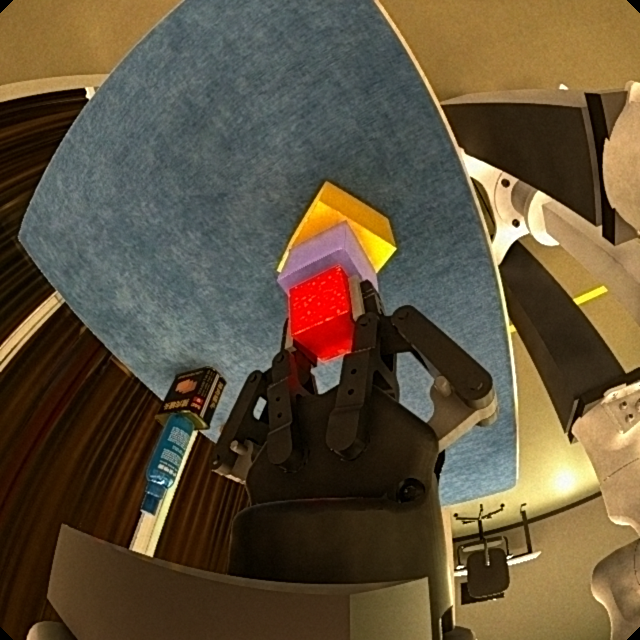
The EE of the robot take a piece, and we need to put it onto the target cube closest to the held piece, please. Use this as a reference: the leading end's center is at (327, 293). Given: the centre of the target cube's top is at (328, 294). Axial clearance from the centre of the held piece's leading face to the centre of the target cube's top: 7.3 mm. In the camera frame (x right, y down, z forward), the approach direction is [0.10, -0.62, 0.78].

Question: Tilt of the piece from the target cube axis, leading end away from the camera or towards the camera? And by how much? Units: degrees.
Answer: Towards, 12 deg
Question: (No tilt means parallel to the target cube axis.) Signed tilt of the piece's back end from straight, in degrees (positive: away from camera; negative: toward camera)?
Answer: +12°
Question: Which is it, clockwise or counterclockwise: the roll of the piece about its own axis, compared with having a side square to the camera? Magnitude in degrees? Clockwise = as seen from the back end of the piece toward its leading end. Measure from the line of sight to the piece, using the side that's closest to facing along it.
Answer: Counterclockwise, 23 deg
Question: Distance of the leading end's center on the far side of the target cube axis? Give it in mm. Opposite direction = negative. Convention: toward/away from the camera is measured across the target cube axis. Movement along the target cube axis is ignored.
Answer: -5.2
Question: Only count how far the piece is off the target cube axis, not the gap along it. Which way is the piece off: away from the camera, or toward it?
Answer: toward
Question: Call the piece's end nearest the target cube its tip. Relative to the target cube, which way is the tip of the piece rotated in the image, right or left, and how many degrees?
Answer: Left, 12 degrees
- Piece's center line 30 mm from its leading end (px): (333, 332)
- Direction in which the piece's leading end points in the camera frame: [-0.09, -0.78, 0.62]
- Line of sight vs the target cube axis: 34 deg
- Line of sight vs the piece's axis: 47 deg
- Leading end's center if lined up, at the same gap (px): (328, 300)
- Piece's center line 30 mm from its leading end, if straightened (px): (323, 323)
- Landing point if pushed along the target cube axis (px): (328, 287)
